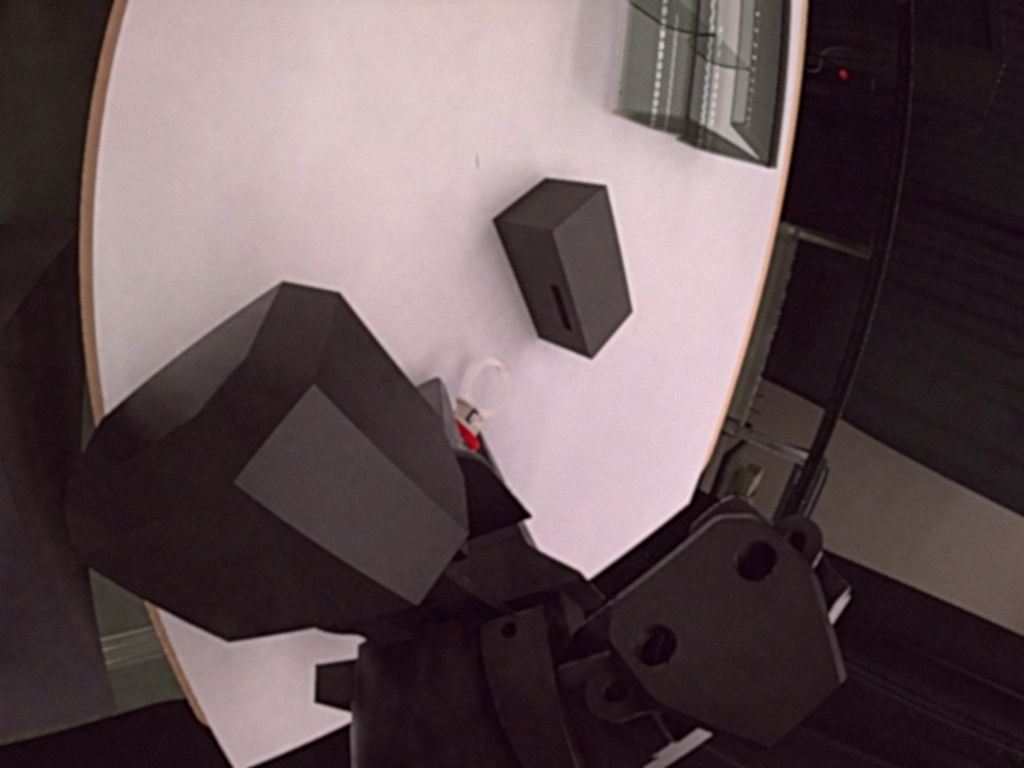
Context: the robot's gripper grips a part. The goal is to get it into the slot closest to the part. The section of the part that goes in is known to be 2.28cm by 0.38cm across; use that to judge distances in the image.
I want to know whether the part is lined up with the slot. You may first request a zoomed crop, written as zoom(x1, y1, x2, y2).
zoom(430, 250, 650, 470)
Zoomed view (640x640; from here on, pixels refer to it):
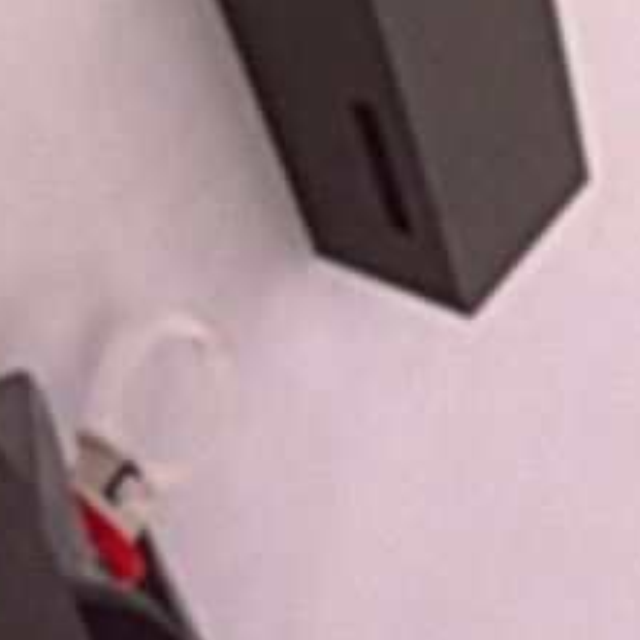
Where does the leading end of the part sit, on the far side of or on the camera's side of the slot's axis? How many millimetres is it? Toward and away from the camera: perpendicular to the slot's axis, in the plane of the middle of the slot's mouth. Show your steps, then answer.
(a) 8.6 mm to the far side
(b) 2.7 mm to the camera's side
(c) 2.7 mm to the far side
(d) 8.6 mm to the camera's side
Leading end at (219, 334), slot at (381, 168)
Gap along the axis ≈ 28.9 mm
Pushed straight in, it lands at (358, 190)
Its miss has a component of 32.0 px away from the camera
Scale that way ≈ 3.72 px/mm
Offset = 32.0 / 3.72 = 8.6 mm
=> a
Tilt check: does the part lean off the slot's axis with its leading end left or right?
Left
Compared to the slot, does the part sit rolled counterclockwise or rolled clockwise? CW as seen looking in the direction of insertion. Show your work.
Across its leading end, its midline runs from (199, 304) to (238, 364)
Matched to the slot, that would run from (203, 305) to (233, 362)
So it's rolled about 8° counterclockwise
=> Counterclockwise
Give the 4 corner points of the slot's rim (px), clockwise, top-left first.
(346, 95), (372, 103), (415, 237), (389, 228)
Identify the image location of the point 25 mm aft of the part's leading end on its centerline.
(100, 485)
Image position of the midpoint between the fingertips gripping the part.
(42, 461)
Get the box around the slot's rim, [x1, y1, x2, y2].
[346, 95, 415, 237]
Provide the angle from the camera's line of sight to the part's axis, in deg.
68 degrees
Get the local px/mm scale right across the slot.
7.7
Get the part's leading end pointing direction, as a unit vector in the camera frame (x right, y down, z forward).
[0.57, -0.74, 0.36]
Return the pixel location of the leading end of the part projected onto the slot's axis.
(237, 318)
